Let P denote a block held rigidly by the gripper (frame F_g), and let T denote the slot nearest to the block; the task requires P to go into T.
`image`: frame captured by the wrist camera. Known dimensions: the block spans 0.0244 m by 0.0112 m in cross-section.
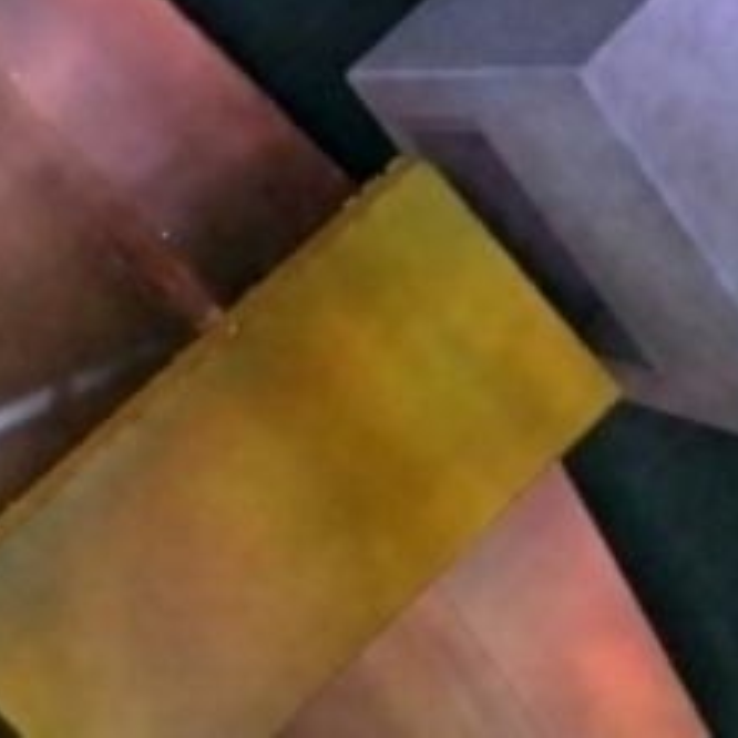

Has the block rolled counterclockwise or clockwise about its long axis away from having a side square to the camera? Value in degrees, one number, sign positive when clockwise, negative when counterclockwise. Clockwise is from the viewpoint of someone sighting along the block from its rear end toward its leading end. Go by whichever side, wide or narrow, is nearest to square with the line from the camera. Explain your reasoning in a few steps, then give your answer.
Across its leading end, its midline runs from x=412, y=154 to x=603, y=381
Square to the camera, that would run from x=409, y=157 to x=612, y=384
So it's rolled about 14° clockwise
Answer: 14
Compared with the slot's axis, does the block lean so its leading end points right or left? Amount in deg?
Right, 5°
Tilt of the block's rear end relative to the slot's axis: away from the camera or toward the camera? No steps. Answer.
Away
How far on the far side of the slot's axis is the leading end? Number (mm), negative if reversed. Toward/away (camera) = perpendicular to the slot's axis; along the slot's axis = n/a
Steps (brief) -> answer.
Leading end at x=508, y=268, slot at x=525, y=247
Gap along the axis ≈ 3.3 mm
Pushed straight in, it lands at x=533, y=240
Its miss has a component of 10.0 px toward the camera
Scale that way ≈ 4.31 px/mm
Offset = 10.0 / 4.31 = 2.3 mm
Answer: -2.3
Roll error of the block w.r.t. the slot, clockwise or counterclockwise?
Counterclockwise
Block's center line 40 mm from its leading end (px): x=124, y=626
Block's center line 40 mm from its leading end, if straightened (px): x=144, y=670
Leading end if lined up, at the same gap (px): x=501, y=274
